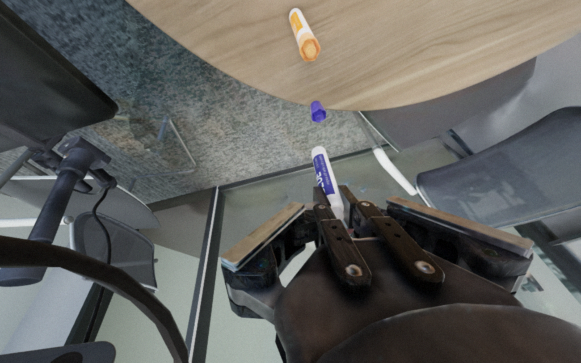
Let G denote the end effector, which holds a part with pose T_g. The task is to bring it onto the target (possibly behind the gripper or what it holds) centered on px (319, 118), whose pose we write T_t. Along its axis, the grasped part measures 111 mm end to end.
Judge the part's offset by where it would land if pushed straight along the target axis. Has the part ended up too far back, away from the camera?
Yes

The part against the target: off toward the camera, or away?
away

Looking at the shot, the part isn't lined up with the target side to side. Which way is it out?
Left

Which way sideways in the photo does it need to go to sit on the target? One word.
right

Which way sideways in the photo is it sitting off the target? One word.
left

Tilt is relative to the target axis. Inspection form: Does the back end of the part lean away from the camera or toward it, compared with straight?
The back end leans 14.1° toward the camera.
